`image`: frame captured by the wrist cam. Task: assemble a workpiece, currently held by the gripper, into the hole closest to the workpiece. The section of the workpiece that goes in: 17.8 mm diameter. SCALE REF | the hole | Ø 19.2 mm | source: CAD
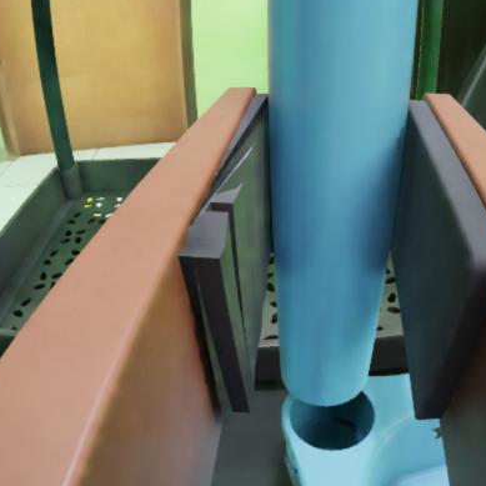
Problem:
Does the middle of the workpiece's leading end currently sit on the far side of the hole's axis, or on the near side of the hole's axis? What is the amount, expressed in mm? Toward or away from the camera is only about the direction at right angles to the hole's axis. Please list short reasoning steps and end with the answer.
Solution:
Leading end at (324, 375), hole at (332, 413)
Gap along the axis ≈ 14.4 mm
Pushed straight in, it lands at (322, 410)
Its miss has a component of 2.4 px to the far side
Scale that way ≈ 3.55 px/mm
Offset = 2.4 / 3.55 = 0.7 mm
Final answer: Far side, 0.7 mm
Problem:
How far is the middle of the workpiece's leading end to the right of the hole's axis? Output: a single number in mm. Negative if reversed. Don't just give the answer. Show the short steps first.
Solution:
Leading end at (324, 375), hole at (332, 413)
Gap along the axis ≈ 14.4 mm
Pushed straight in, it lands at (322, 410)
Its miss has a component of 10.2 px left
Scale that way ≈ 4.38 px/mm
Offset = 10.2 / 4.38 = 2.3 mm
Final answer: -2.3
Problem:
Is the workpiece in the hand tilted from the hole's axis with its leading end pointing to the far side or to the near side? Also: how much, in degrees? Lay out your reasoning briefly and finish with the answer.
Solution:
Leading end at (324, 375)
50 mm back along its center line: (336, 141)
If it were straight, that would be at (335, 149)
The difference has a component of 8.6 px to the far side
At about 2.77 px/mm, that's 8.6 / 2.77 = 3.1 mm
Its tail end leans asin(3.1 / 50) = 4° that way, so its leading end points to the near side
Final answer: Near side, 4°
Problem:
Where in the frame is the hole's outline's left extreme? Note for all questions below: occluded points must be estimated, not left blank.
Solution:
(289, 410)
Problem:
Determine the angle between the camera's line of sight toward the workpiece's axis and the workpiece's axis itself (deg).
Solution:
40°
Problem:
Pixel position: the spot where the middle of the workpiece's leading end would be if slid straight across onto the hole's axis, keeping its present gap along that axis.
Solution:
(335, 378)
